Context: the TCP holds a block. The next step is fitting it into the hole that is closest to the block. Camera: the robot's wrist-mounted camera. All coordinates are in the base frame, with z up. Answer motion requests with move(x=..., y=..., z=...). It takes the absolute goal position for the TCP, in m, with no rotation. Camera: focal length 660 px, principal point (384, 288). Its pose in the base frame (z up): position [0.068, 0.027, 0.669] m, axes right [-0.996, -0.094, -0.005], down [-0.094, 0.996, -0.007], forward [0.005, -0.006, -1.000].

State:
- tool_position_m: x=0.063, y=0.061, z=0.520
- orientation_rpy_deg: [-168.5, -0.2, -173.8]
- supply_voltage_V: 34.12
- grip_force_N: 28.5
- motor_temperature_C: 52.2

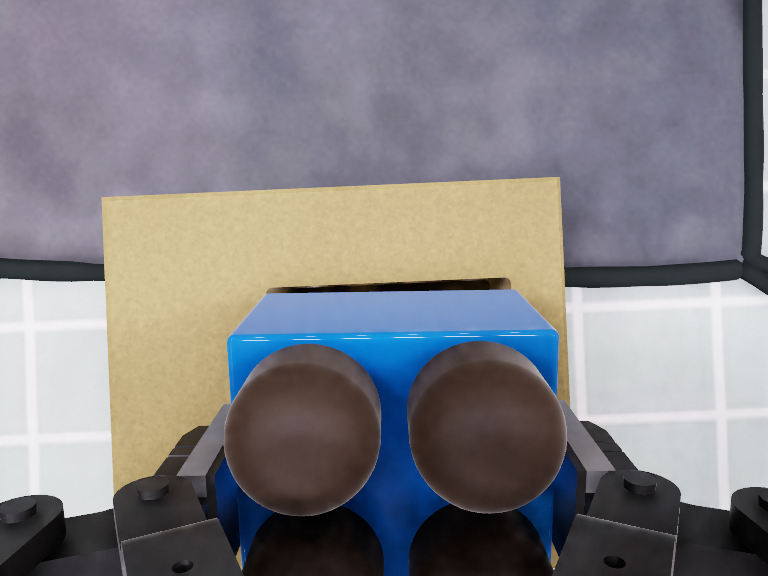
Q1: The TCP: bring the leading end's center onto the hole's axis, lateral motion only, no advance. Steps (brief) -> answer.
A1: Now at x=0.063, y=0.061, z=0.520
Move by x=0.000, y=-0.001, z=0.000
x: 0.063 + 0.000 = 0.063
y: 0.061 - 0.001 = 0.060
z: 0.520 + 0.000 = 0.520
=> move(x=0.063, y=0.060, z=0.520)
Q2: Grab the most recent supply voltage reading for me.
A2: 34.12 V
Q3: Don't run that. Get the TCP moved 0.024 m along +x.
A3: move(x=0.087, y=0.061, z=0.520)
